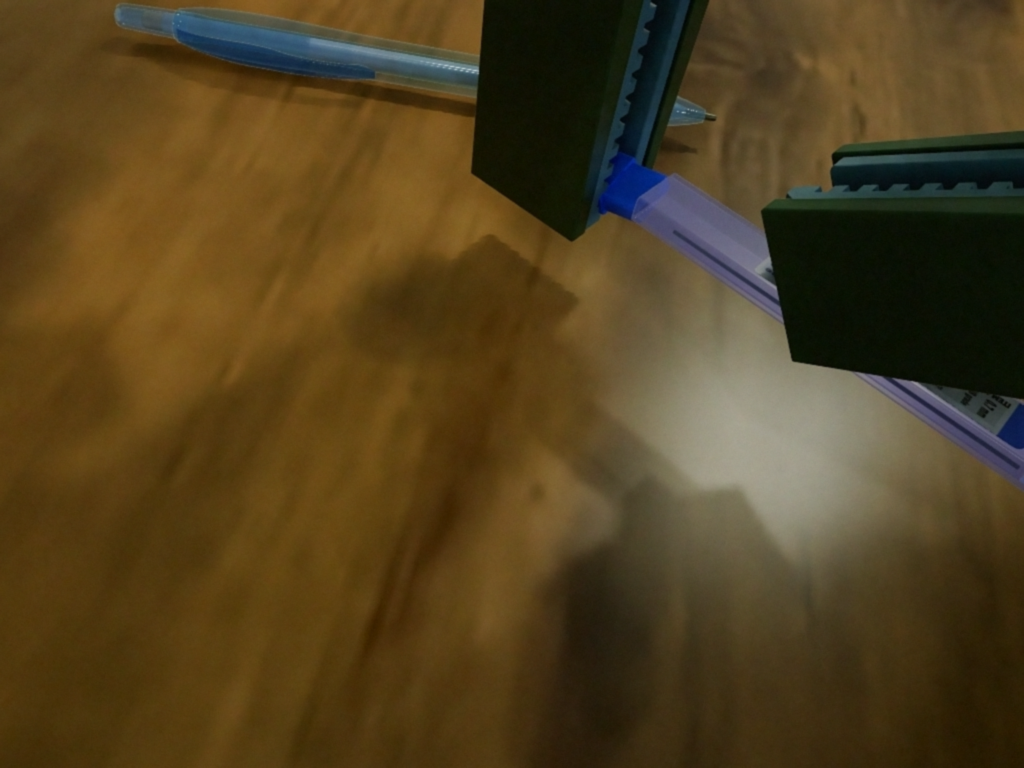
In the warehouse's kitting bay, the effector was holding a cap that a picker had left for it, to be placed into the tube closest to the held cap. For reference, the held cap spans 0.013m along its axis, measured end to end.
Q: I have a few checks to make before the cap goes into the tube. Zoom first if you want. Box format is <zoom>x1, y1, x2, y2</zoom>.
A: <zoom>550, 110, 690, 250</zoom>
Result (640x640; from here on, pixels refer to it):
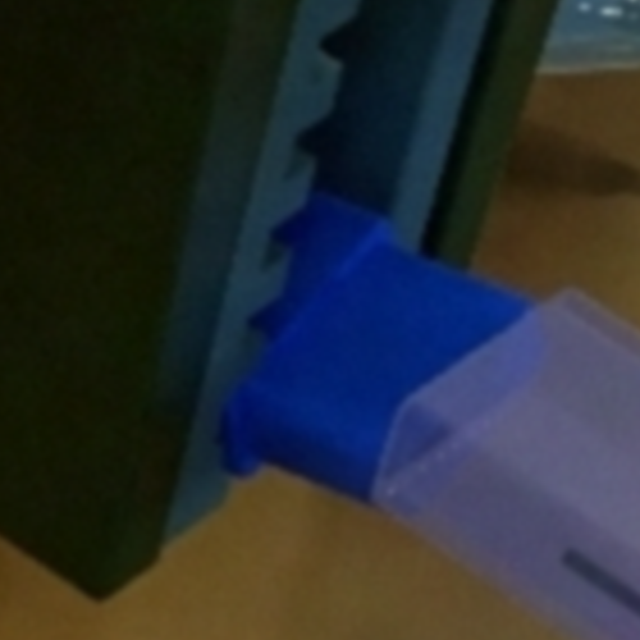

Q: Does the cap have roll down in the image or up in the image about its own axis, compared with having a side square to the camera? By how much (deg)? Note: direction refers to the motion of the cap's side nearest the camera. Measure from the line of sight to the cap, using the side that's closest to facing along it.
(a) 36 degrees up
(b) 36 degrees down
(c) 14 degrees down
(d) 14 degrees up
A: a

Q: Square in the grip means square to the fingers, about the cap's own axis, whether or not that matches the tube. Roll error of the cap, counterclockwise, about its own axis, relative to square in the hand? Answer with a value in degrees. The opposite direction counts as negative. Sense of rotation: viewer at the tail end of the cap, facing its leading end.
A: -18

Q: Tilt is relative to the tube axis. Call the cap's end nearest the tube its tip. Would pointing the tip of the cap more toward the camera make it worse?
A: Yes

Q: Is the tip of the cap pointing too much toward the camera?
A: Yes

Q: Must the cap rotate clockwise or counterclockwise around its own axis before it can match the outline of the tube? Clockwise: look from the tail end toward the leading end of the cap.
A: Counterclockwise

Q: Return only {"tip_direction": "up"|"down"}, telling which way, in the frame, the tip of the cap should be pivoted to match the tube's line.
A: {"tip_direction": "down"}

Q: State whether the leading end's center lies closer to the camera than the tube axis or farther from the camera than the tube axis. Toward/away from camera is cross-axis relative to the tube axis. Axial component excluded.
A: Farther

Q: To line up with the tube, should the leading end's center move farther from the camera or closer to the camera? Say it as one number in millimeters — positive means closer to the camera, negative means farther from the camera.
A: 4.2
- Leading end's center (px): [477, 413]
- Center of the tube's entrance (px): [470, 392]
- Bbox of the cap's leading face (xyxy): [397, 294, 553, 531]
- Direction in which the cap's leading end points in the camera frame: [0.75, 0.43, -0.51]
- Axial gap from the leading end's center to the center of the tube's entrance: 0.9 mm
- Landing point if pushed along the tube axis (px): [495, 425]
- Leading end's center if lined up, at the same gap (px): [452, 379]
